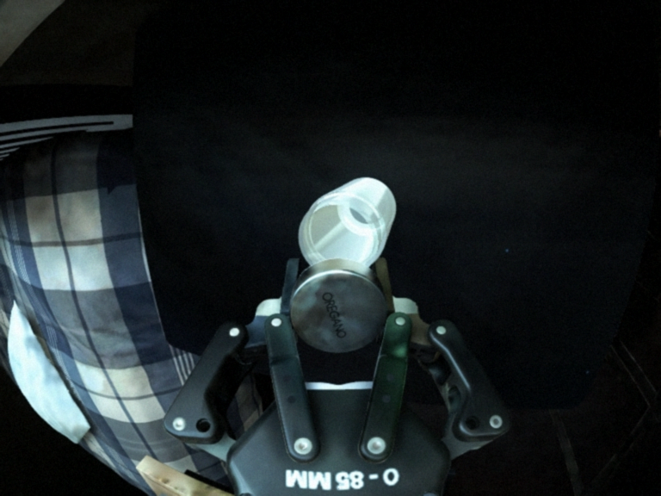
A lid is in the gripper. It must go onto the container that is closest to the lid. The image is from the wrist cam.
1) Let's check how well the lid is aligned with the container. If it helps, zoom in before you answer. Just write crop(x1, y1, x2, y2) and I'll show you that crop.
crop(200, 160, 470, 430)
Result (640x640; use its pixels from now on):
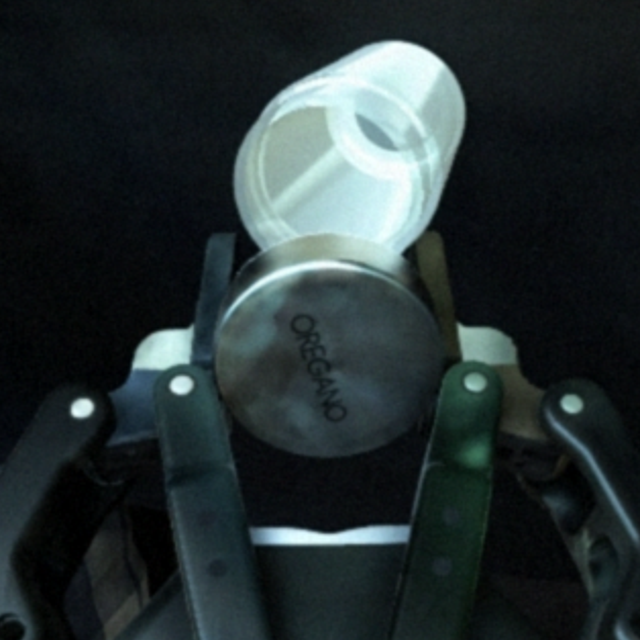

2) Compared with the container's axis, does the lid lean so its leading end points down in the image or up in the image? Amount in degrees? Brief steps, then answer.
Leading end at (327,332)
10 mm back along its center line: (328,359)
If it were straight, that would be at (314,356)
The difference has a component of 1.9 px down in the image
At about 4.55 px/mm, that's 1.9 / 4.55 = 0.4 mm
Its rear end leans asin(0.4 / 10) = 2° that way, so its leading end points up in the image
Answer: Up, 2 deg

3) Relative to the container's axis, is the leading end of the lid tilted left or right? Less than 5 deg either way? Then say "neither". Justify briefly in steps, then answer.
Leading end at (327,332)
10 mm back along its center line: (328,359)
If it were straight, that would be at (314,356)
The difference has a component of 13.8 px right
At about 5.18 px/mm, that's 13.8 / 5.18 = 2.7 mm
Its rear end leans asin(2.7 / 10) = 16° that way, so its leading end points left
Answer: Left

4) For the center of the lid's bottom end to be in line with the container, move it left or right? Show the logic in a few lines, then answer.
Leading end at (327,332), container at (325,191)
Gap along the axis ≈ 6.1 mm
Pushed straight on, it lands at (334,318)
Its miss has a component of 10.5 px right
Scale that way ≈ 4.86 px/mm
Offset = 10.5 / 4.86 = 2.2 mm
Answer: Left

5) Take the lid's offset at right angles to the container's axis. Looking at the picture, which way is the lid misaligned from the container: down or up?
Down

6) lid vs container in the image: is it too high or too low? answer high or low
low
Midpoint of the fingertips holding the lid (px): (324,255)
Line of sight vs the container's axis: 22 deg
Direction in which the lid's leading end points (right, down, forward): [0.00, -0.37, 0.93]
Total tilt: 16 deg
